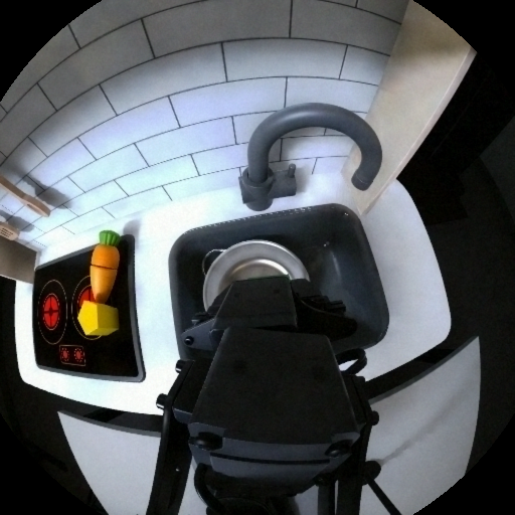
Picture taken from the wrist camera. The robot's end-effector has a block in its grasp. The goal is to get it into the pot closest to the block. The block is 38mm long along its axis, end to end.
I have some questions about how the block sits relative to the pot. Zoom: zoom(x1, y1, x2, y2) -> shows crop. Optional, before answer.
zoom(170, 200, 390, 420)
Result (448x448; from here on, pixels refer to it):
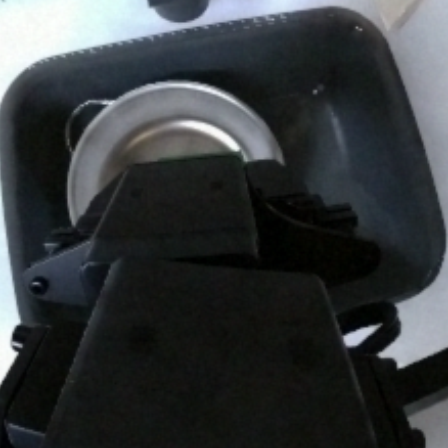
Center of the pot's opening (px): (176, 185)
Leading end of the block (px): (203, 182)
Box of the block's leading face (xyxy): [159, 149, 245, 214]
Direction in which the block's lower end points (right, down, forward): [0.09, -0.07, 0.99]
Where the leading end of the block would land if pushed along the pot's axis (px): (201, 192)
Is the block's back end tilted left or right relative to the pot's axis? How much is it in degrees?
Hard to tell from this view: somewhere between 26 deg left and 22 deg right. A closer look or another angle would help.
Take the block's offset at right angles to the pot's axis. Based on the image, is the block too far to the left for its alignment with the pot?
No
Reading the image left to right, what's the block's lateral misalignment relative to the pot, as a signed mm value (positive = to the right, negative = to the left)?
+13.6 mm
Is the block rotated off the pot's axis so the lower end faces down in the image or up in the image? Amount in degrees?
Unclear from this view: probably between 64 deg up and 16 deg up. A closer look or another angle would help.
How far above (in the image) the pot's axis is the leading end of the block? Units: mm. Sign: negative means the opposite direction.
-3.9
